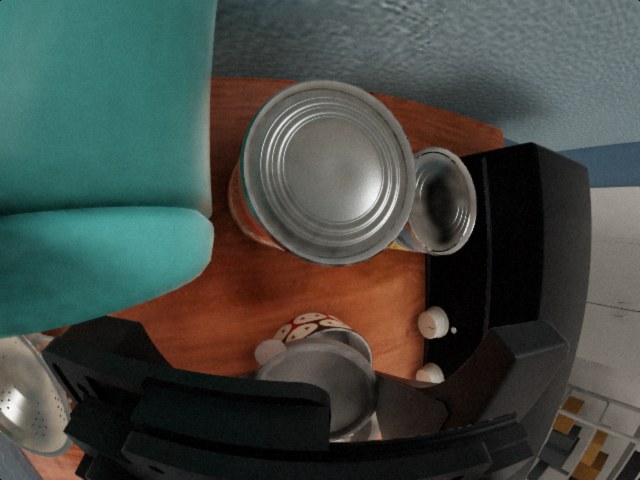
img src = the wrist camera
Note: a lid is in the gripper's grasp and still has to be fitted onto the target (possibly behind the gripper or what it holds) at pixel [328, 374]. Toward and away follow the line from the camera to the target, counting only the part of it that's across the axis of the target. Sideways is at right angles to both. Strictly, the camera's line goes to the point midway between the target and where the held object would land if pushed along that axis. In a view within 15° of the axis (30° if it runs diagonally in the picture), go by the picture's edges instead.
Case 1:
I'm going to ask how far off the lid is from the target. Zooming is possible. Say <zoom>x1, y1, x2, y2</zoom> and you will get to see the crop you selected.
<zoom>190, 230, 440, 480</zoom>
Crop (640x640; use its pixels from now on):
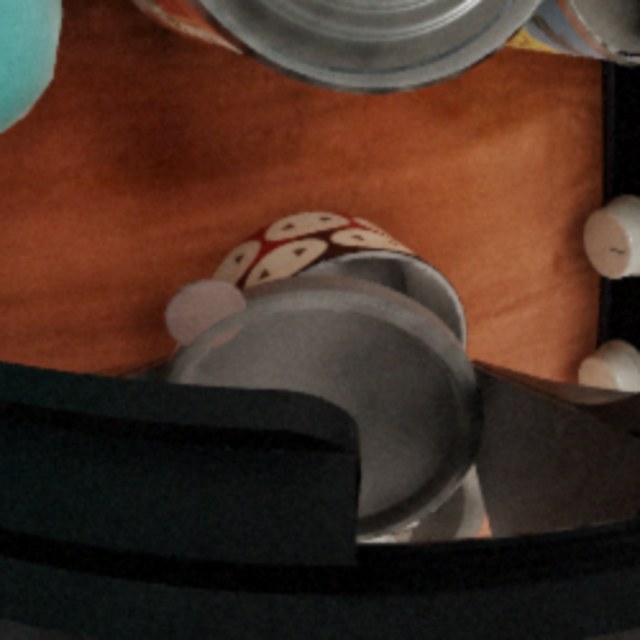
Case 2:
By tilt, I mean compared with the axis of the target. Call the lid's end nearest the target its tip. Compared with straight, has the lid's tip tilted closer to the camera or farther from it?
Farther from the camera.
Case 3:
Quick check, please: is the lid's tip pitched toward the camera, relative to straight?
No
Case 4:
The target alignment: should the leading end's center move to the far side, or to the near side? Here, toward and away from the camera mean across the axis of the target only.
Far side
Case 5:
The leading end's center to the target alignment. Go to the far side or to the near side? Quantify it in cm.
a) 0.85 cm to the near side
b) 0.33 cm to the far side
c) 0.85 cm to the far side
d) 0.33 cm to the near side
c
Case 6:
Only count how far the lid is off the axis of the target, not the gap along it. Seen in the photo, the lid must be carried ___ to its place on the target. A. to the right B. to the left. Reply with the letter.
A
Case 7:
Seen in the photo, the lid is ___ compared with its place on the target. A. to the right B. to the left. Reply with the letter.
B
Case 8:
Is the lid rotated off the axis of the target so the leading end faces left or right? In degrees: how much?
Right, 19°
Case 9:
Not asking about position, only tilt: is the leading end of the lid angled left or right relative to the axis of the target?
Right
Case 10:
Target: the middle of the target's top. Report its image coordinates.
(355, 369)
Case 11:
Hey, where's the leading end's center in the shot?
(319, 412)
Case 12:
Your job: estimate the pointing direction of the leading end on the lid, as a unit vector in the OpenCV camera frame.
[0.01, -0.05, 1.00]
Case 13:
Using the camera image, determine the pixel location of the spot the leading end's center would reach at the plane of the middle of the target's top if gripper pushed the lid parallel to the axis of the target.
(295, 377)
